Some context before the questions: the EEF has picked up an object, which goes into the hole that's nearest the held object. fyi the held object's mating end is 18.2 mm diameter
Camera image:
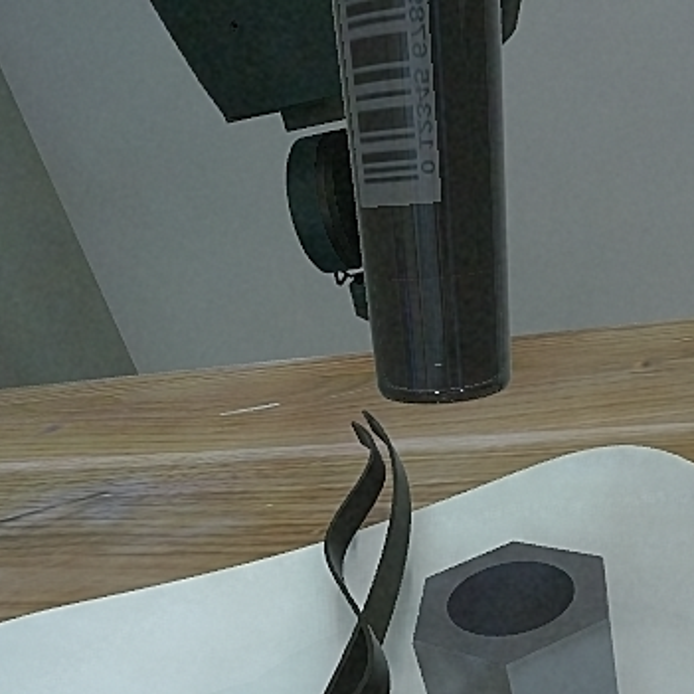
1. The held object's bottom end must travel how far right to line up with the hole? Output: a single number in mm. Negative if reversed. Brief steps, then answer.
Lower end at (444, 390), hole at (510, 596)
Gap along the axis ≈ 36.5 mm
Pushed straight in, it lands at (491, 607)
Its miss has a component of 20.3 px left
Scale that way ≈ 6.21 px/mm
Offset = 20.3 / 6.21 = 3.3 mm
=> 3.3

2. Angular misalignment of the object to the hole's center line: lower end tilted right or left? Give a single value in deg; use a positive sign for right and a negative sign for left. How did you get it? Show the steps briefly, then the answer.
Lower end at (444, 390)
30 mm back along its center line: (426, 132)
If it were straight, that would be at (391, 139)
The difference has a component of 35.7 px right
At about 8.64 px/mm, that's 35.7 / 8.64 = 4.1 mm
Its rear end leans asin(4.1 / 30) = 8° that way, so its lower end points left
=> -8

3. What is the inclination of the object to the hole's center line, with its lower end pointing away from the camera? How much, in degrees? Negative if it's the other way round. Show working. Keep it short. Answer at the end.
If it were straight, the object would be seen about 70° from end-on
It's seen about 77° from end-on
Its rear end leans 77 - 70 = 7° farther from the camera, so its lower end points closer to the camera
=> -7
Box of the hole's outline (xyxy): [446, 561, 574, 636]
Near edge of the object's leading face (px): (448, 406)
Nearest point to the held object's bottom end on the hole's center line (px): (467, 379)
